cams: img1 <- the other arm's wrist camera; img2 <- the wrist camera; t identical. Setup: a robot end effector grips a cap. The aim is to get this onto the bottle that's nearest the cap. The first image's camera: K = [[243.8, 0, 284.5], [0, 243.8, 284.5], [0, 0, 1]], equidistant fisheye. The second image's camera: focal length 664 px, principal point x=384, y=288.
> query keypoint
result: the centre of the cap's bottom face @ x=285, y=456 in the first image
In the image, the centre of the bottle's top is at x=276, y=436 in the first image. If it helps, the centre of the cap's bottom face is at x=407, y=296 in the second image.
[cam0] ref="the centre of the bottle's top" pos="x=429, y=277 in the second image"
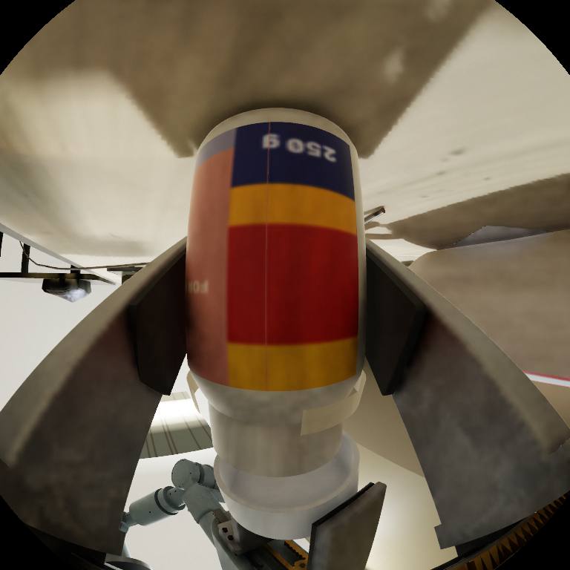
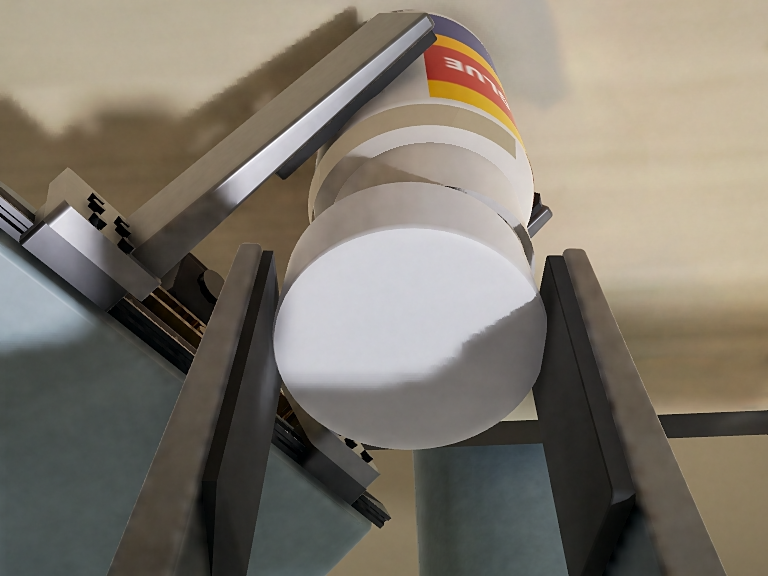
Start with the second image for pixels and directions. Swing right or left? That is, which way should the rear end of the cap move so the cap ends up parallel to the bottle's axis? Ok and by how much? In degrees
0°

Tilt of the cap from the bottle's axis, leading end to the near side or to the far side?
far side

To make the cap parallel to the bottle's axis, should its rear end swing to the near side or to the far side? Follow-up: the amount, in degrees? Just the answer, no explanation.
8° to the far side
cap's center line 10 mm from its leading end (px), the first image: x=288, y=473
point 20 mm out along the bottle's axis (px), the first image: x=277, y=474
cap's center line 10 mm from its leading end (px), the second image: x=408, y=322
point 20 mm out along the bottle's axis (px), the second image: x=434, y=339
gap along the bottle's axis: 7 mm
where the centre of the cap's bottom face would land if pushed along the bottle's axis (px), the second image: x=406, y=277
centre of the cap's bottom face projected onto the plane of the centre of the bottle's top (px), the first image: x=285, y=442

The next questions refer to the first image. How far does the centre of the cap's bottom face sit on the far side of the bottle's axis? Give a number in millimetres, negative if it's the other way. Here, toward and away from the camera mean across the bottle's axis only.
-4

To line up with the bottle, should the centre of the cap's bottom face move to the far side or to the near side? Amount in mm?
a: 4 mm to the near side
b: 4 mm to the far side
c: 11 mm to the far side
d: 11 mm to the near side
b

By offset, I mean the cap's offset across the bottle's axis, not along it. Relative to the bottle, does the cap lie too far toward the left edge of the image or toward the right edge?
It lies too far toward the right edge.

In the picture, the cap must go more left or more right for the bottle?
More left
